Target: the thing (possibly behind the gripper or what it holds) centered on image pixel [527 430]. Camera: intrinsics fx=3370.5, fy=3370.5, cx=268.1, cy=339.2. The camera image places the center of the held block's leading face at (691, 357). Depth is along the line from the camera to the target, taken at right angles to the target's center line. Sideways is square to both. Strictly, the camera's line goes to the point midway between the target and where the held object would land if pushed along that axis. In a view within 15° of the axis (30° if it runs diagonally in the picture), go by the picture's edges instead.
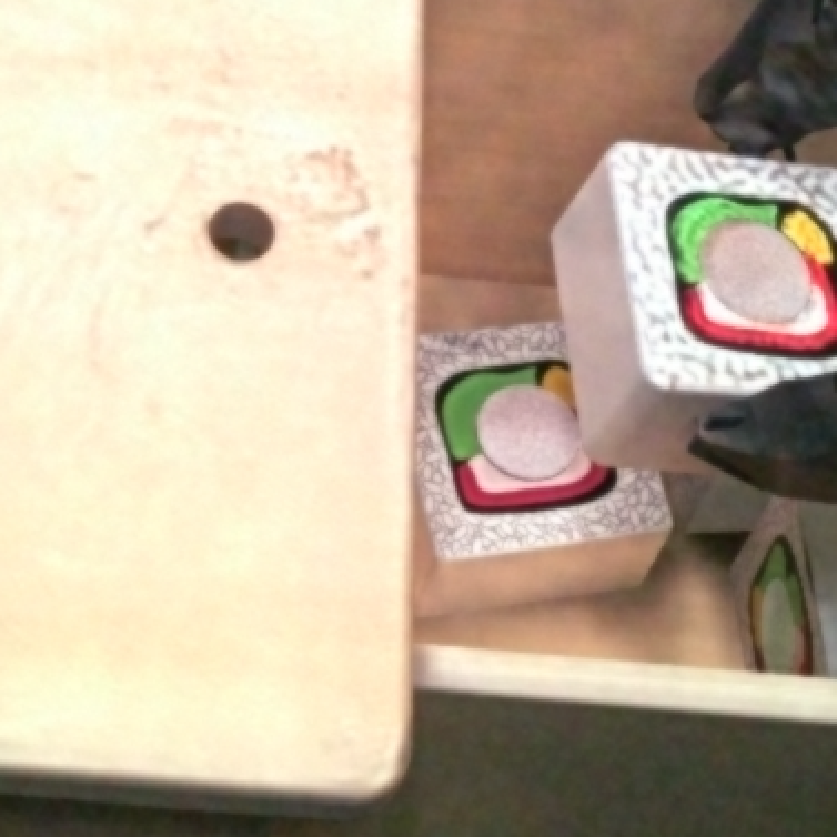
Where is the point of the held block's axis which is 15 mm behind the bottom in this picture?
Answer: (736, 299)
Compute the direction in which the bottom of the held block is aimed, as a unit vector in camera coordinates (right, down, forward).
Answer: [-0.29, 0.50, 0.81]
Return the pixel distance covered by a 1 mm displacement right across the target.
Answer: 6.8
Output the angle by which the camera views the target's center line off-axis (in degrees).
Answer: 30
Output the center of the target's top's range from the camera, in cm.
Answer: 49.9 cm
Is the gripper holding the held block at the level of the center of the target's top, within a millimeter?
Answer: No
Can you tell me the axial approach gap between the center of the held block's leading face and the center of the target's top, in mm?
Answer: 48
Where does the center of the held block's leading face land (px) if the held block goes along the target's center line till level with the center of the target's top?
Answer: (608, 512)
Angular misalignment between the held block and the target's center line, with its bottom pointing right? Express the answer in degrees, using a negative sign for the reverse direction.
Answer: -7
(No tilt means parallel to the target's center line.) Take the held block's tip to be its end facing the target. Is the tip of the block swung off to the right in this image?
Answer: No.
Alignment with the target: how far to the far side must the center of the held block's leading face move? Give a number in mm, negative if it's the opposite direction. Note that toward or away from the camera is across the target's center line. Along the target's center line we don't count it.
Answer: 6
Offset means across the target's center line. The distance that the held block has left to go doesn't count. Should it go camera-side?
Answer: No.
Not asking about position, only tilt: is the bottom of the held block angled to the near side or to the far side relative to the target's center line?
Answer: Near side
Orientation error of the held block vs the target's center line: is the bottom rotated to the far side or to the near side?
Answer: Near side
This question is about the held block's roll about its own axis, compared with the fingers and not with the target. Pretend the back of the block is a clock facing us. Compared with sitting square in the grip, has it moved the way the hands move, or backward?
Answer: It has moved backward, 6°.
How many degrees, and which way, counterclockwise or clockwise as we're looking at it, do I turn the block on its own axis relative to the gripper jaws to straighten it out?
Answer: 6 degrees clockwise
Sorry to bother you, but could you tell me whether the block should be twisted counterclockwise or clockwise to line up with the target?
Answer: Counterclockwise
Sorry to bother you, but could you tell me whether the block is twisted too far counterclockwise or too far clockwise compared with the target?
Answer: Clockwise
